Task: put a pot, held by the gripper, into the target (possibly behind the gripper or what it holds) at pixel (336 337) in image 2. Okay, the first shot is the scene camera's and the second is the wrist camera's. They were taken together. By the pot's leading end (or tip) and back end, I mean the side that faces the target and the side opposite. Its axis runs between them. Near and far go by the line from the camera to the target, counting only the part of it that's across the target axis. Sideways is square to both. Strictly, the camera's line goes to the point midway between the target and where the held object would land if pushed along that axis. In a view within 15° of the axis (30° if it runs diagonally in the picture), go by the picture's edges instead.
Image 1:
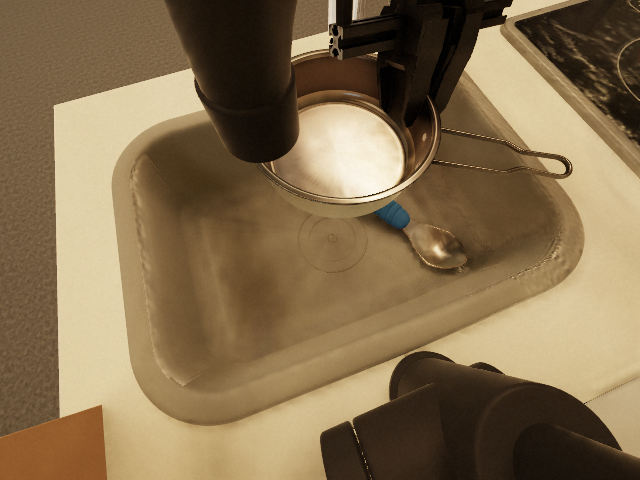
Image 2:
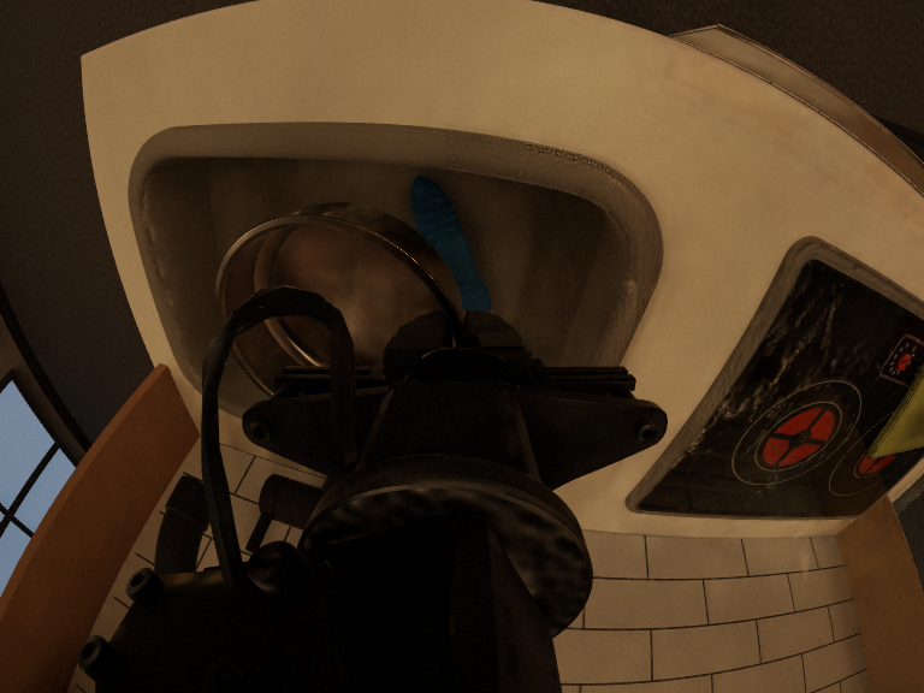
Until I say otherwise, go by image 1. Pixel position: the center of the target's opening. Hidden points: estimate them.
(334, 189)
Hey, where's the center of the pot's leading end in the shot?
(337, 154)
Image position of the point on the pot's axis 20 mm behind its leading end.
(340, 129)
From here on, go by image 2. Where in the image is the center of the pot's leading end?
(355, 303)
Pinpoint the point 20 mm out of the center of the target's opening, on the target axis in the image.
(317, 366)
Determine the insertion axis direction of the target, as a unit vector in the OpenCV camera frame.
[0.15, -0.61, 0.78]
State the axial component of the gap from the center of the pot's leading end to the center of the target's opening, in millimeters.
1.3
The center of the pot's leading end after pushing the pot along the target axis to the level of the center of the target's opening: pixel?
(357, 301)
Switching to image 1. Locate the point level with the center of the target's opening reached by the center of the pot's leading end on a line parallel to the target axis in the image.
(337, 155)
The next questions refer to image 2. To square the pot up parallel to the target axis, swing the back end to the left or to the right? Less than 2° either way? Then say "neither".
neither
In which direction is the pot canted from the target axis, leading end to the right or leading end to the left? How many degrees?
1° left
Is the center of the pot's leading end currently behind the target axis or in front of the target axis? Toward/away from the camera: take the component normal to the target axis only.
In front
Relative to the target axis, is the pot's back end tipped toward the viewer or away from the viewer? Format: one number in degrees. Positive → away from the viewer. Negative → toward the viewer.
0
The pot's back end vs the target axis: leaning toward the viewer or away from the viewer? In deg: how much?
0°
